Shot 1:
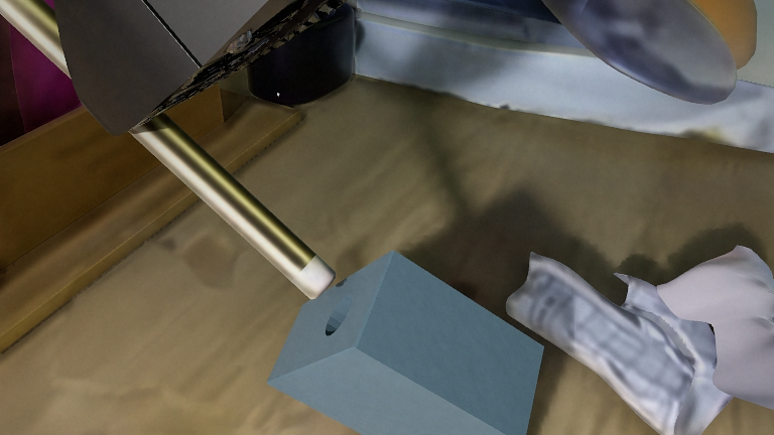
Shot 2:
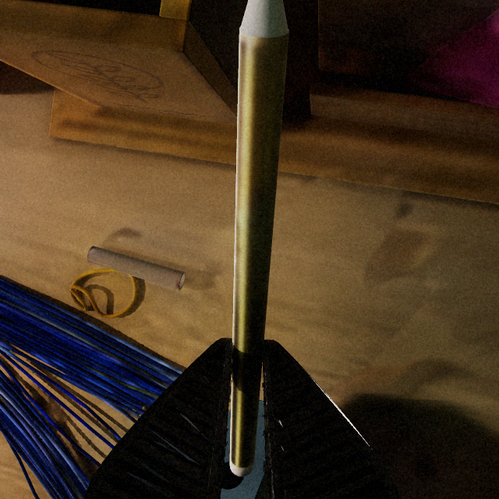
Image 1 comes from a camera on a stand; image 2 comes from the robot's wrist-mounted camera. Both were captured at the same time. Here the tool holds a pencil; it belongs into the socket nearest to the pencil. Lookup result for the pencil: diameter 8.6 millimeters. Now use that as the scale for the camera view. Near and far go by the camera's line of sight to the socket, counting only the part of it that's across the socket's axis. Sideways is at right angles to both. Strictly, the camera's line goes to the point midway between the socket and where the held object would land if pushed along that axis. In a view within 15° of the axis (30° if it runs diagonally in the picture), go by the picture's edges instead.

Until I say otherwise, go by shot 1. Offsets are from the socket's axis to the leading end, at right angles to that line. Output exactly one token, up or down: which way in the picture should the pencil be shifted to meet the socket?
down
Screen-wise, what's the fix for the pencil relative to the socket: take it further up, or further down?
Take it further down on the screen.
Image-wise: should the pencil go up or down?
Down
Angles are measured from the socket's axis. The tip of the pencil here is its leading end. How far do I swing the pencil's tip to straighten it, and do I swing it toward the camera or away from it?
8°, away from the camera
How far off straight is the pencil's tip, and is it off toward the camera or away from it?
8°, toward the camera
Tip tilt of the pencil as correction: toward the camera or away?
As correction, the tip should be tilted 8° away from the camera.
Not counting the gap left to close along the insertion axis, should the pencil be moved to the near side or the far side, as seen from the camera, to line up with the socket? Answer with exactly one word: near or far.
near
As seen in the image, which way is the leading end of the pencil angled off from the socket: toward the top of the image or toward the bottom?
bottom
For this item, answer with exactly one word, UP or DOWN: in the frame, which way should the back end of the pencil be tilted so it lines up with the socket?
DOWN
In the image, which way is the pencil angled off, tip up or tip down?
Tip down
